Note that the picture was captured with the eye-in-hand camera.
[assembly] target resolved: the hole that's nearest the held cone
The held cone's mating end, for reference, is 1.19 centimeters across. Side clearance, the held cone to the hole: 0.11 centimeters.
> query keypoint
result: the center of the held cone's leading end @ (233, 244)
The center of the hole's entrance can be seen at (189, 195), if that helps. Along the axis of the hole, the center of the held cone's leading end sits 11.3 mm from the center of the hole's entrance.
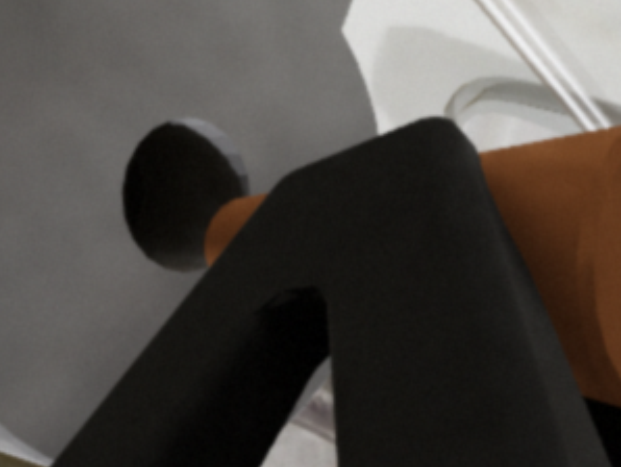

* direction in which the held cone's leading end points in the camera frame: [-0.75, 0.01, 0.67]

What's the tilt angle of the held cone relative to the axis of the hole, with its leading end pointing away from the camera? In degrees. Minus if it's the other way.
-1

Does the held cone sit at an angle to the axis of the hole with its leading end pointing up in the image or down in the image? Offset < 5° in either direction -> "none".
none
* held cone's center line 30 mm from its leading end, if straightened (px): (525, 263)
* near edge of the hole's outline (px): (122, 191)

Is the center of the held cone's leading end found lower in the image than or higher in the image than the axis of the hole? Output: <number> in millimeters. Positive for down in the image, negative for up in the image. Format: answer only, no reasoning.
4
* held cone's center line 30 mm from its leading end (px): (529, 259)

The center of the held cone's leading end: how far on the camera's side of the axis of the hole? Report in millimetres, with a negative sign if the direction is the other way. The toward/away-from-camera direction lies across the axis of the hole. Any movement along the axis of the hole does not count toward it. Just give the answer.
4
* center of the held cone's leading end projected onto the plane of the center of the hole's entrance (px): (154, 239)
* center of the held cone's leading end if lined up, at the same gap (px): (269, 196)
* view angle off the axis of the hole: 36°
